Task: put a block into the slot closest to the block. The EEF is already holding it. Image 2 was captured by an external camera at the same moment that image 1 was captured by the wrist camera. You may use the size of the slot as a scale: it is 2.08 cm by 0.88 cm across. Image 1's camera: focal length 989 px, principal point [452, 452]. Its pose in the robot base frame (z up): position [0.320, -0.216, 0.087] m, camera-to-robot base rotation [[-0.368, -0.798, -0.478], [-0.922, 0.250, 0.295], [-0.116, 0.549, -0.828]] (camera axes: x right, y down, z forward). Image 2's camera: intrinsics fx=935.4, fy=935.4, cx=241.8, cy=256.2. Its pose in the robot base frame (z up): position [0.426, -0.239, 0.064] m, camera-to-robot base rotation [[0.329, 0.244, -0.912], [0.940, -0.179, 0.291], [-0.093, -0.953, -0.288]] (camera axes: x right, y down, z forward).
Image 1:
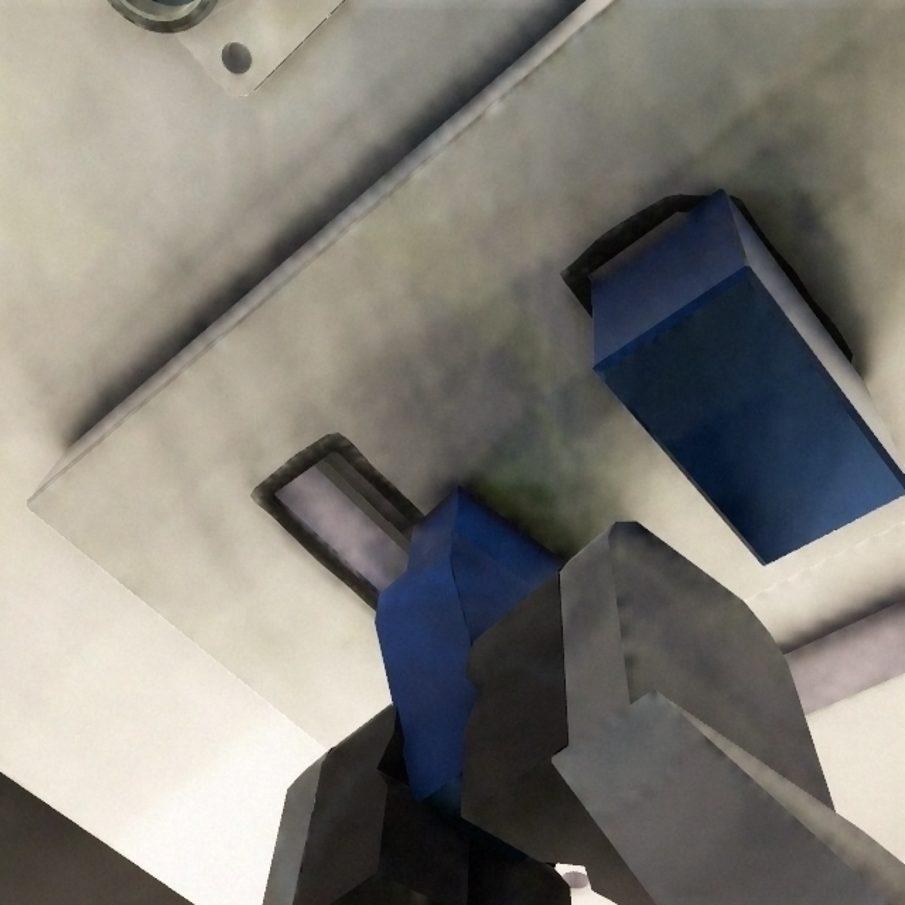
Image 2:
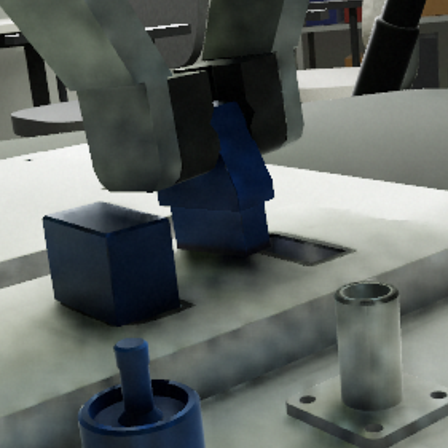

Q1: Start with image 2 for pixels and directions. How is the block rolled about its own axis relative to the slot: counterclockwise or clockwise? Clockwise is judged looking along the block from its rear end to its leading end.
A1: Counterclockwise
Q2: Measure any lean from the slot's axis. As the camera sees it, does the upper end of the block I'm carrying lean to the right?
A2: No
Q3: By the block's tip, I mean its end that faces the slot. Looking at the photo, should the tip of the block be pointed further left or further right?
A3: It should be pointed further left.
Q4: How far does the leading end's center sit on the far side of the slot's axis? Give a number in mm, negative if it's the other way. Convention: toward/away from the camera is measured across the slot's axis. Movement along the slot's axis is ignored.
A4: +0.4
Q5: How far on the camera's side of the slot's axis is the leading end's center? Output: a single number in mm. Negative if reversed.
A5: -0.4
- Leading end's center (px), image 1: [511, 560]
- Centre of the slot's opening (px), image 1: [379, 546]
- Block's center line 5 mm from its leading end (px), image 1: [511, 597]
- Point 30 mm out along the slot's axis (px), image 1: [302, 820]
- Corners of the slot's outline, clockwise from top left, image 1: [268, 496], [335, 448], [486, 594], [418, 633]
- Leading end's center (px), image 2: [223, 247]
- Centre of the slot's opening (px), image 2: [290, 247]
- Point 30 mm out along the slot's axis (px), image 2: [277, 83]
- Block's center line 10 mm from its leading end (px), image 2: [214, 195]
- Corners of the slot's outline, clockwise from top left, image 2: [237, 243], [272, 233], [347, 250], [311, 263]
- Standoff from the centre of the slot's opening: 1.0 mm
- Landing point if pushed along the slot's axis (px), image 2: [223, 252]
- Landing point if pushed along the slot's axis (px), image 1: [512, 553]
